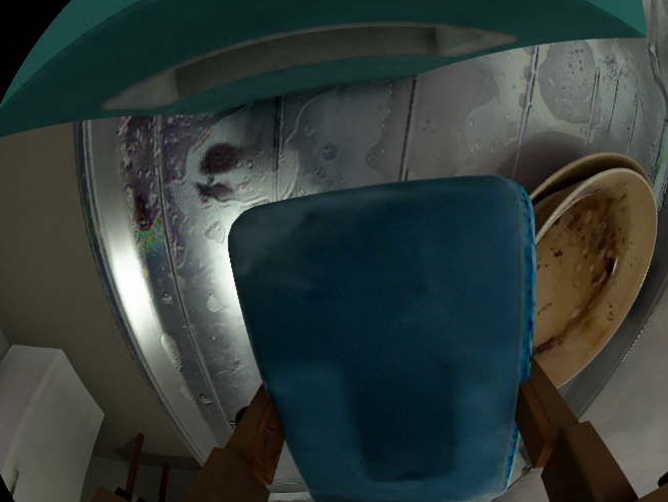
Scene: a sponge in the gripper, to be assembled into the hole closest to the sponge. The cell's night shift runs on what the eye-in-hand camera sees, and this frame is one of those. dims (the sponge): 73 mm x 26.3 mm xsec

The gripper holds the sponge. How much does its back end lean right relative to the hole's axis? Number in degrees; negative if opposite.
-1.1
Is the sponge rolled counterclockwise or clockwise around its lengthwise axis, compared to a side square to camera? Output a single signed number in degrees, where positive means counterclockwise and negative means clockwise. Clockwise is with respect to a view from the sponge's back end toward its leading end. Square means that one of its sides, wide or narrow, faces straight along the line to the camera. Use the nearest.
3.7
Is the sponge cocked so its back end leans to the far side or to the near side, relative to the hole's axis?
Near side
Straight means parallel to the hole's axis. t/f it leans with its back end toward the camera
true
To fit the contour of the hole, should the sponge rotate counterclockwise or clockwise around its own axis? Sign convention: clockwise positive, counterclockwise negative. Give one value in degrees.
15.0
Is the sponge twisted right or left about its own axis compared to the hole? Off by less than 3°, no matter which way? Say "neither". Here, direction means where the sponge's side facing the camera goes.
Left
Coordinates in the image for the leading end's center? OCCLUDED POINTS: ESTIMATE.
(373, 187)
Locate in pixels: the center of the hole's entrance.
(309, 49)
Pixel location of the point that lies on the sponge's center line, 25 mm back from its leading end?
(385, 285)
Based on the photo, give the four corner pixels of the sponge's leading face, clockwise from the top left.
(232, 209), (517, 172), (485, 181), (272, 208)
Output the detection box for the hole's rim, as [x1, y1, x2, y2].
[127, 34, 492, 98]
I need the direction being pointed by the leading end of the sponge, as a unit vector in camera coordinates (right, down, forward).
[-0.12, -0.96, -0.26]
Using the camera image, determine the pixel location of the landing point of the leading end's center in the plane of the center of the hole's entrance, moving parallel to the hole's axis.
(355, 41)
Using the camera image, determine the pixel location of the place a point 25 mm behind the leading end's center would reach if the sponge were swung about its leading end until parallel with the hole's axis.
(383, 273)
